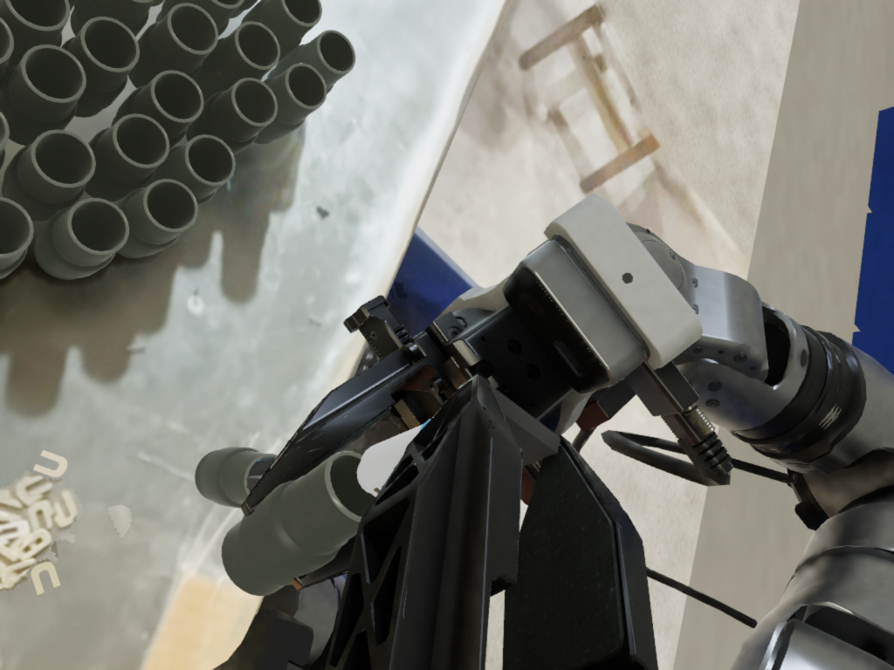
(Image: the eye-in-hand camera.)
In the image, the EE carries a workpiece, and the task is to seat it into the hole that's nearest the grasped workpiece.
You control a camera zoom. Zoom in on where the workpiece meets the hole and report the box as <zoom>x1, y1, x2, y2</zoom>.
<zoom>290, 440, 400, 550</zoom>
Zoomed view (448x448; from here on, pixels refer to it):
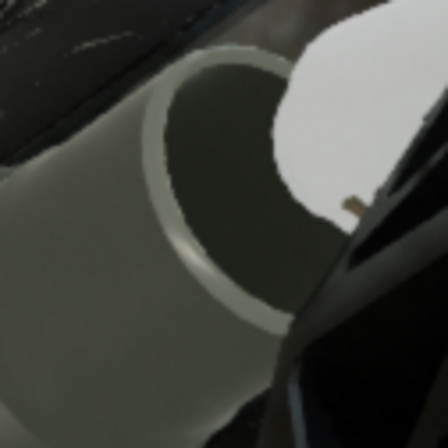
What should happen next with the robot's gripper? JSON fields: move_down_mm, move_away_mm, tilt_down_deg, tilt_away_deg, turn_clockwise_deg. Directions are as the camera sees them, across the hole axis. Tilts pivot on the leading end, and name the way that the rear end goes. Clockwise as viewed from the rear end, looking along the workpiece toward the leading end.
{"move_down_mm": -0.2, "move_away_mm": -1.7, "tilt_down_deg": -9, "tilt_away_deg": 16, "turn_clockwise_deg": 0}
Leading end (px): (338, 145)
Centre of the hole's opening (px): (280, 183)
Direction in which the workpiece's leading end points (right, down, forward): [-0.62, 0.34, 0.71]
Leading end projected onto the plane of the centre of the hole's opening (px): (296, 175)
